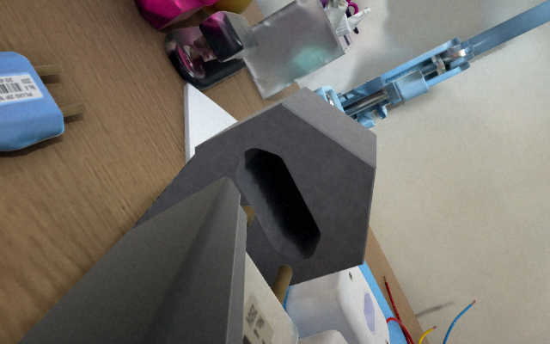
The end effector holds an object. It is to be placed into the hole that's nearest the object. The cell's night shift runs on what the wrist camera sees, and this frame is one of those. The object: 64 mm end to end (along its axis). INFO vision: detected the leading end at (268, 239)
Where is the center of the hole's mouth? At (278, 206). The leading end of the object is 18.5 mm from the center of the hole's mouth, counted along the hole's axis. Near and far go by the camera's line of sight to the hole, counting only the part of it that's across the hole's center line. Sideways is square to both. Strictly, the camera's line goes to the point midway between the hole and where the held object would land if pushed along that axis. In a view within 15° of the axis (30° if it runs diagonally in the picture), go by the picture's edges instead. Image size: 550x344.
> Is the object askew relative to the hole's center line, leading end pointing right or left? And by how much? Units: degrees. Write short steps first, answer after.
Leading end at (268, 239)
10 mm back along its center line: (257, 263)
If it were straight, that would be at (256, 260)
The difference has a component of 2.0 px right
At about 4.3 px/mm, that's 2.0 / 4.3 = 0.5 mm
Its back end leans asin(0.5 / 10) = 3° that way, so its leading end points left
Final answer: Left, 3°

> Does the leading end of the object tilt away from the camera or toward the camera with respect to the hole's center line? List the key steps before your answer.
If it were straight, the object would be seen about 33° from end-on
It's seen about 38° from end-on
Its back end leans 38 - 33 = 5° away from the camera, so its leading end points toward the camera
Final answer: Toward

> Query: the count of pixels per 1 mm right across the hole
3.3

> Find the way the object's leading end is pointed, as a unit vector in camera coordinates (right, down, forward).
[0.25, -0.42, 0.87]

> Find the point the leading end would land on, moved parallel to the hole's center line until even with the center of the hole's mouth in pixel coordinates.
(284, 209)
